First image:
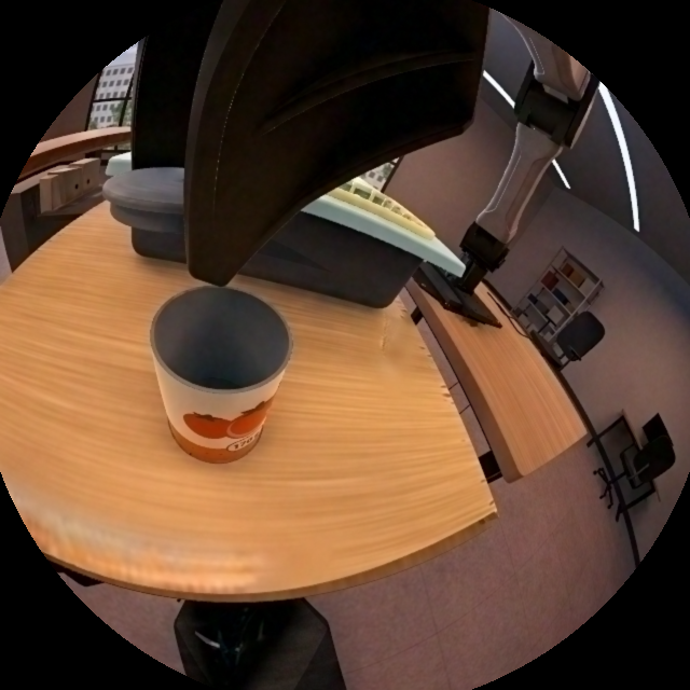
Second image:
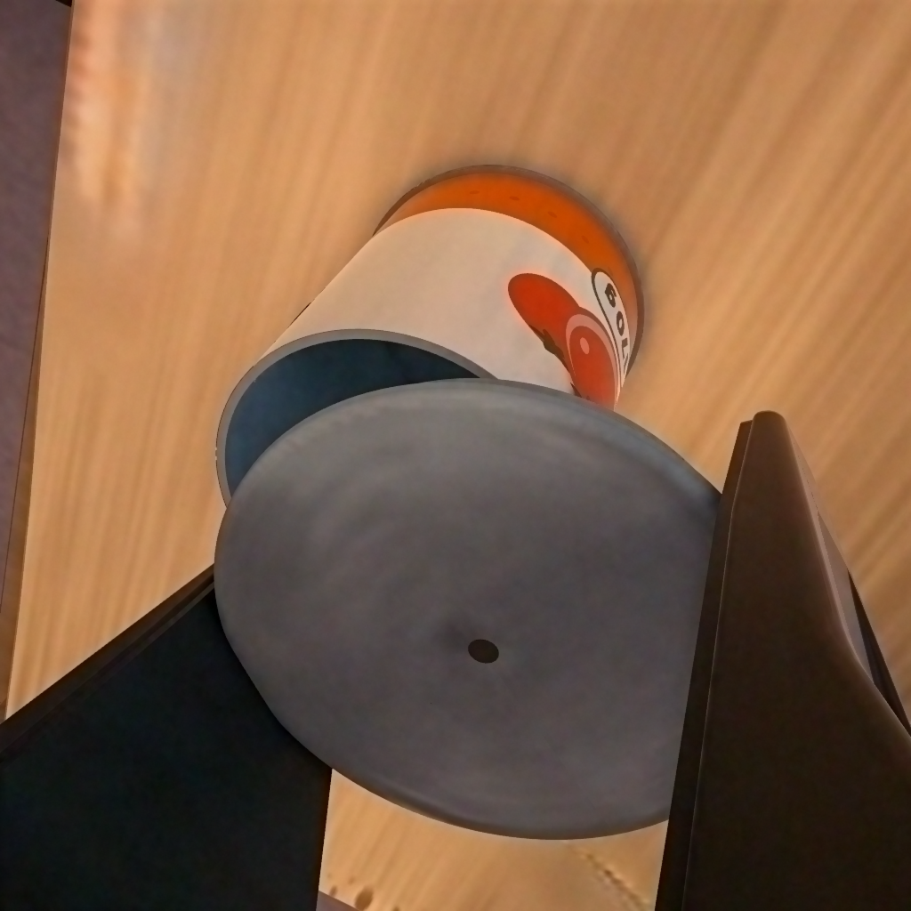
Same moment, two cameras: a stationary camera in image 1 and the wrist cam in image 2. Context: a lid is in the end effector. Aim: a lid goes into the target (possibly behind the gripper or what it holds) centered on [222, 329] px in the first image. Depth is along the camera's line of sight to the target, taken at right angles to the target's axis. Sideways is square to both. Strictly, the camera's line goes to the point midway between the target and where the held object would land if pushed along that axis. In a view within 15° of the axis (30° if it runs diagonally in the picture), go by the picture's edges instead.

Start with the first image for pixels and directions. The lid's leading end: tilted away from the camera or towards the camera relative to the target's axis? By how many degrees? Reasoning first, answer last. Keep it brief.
If it were straight, the lid would be seen about 71° from end-on
It's seen about 73° from end-on
Its rear end leans 73 - 71 = 2° away from the camera, so its leading end points towards the camera
Answer: Towards, 2°

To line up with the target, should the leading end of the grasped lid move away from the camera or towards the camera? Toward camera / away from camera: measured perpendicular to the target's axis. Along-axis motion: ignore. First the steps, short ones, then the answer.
The first image: leading end at (181, 205), target at (222, 329)
The second image: leading end at (502, 591), target at (389, 500)
Let g be the gap along the axis, d the offset away from the first image's camera, and s the offset to the right in the first image
s ≈ -16.7 mm
In the first image it looks 31.6 mm out along the axis: 0.72 g + 0.69 d + 0.11 s = 31.6
In the second image it looks 12.0 mm across the axis (right is positive): 0.95 d + 0.31 s = 12.0
Solving: g = 29.1 mm, d = 18.1 mm
Answer: Towards

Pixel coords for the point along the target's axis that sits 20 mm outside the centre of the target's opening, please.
(232, 271)

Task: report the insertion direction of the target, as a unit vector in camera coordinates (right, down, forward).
[-0.42, 0.67, 0.61]

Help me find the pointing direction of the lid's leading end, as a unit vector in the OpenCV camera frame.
[-0.42, 0.69, 0.59]

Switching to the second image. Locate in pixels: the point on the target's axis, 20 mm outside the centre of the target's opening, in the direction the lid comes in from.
(327, 608)

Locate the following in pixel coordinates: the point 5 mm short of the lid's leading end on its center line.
(490, 631)

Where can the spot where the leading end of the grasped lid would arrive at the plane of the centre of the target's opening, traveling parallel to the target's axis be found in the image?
(565, 420)

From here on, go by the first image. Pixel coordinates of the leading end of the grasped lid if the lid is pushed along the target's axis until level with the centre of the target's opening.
(174, 289)
